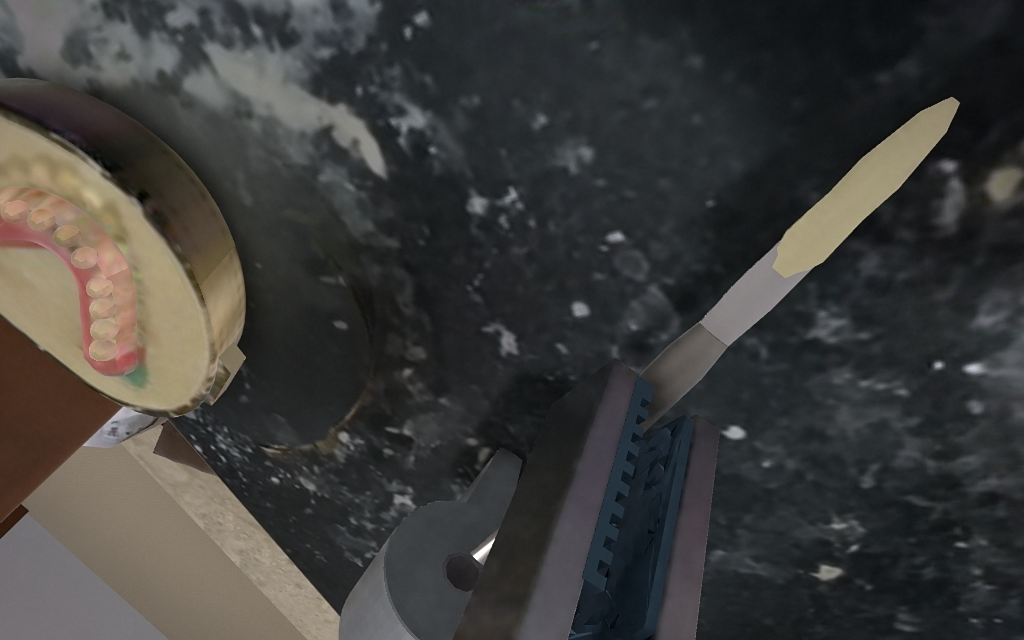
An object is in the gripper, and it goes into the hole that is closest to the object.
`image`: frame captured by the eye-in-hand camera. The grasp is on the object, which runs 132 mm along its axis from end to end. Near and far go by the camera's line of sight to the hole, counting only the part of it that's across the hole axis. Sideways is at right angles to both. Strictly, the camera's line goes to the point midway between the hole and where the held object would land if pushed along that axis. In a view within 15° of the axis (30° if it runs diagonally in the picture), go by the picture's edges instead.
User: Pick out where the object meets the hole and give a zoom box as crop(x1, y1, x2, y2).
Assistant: crop(380, 500, 520, 640)
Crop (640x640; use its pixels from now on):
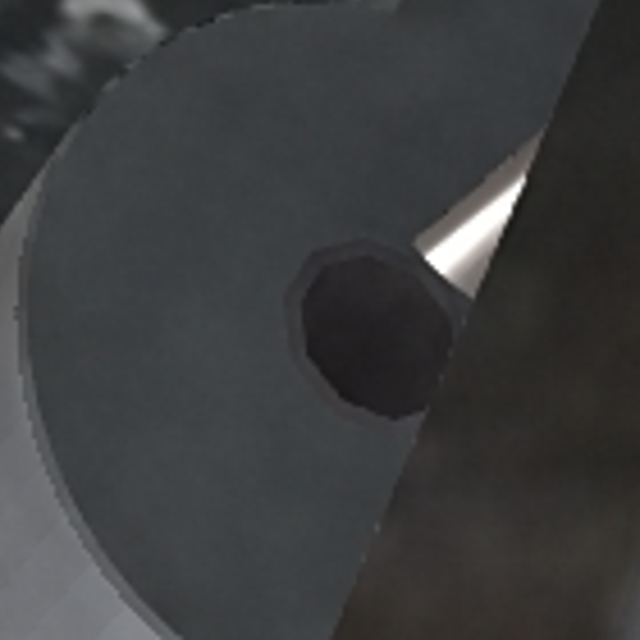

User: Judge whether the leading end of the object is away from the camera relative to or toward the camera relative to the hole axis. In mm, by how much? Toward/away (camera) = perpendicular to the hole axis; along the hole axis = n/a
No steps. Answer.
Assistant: toward, 8.9 mm

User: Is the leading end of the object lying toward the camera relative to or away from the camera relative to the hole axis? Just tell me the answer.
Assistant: toward

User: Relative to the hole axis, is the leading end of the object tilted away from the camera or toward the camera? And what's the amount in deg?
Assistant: toward, 12°
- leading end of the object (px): (455, 275)
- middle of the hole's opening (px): (379, 336)
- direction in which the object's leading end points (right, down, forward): [-0.57, 0.70, 0.43]
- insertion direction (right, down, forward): [-0.44, 0.67, 0.60]
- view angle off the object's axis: 47°
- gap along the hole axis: 22.5 mm
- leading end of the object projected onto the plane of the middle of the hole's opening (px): (296, 447)
